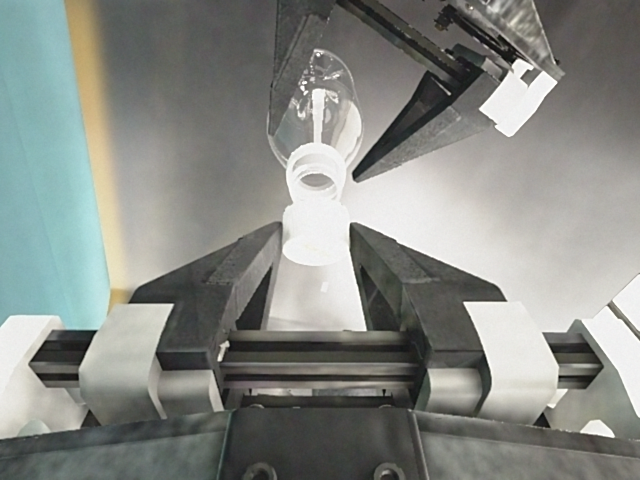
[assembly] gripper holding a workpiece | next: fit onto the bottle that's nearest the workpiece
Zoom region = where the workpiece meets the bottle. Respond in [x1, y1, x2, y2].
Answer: [260, 150, 410, 300]
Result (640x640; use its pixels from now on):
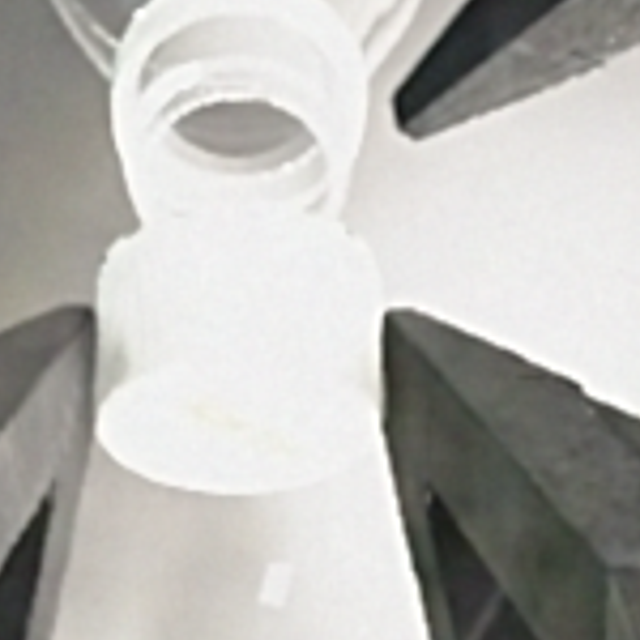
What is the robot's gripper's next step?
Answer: Swing the workpiece's tail end 23° closer to the camera, pivoting on its leading end. Shift the workpiece 3.8 mm closer to the camera. Then slide it straight on.
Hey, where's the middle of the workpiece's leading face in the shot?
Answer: x=238, y=283
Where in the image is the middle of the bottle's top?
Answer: x=238, y=182
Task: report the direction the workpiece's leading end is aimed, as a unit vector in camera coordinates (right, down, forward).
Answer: [0.00, -0.87, 0.49]
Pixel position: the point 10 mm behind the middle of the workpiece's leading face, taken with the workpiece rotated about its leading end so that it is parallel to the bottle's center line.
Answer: x=239, y=336
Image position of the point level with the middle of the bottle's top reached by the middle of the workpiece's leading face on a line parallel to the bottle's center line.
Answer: x=238, y=210
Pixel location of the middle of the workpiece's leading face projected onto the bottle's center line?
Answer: x=238, y=253
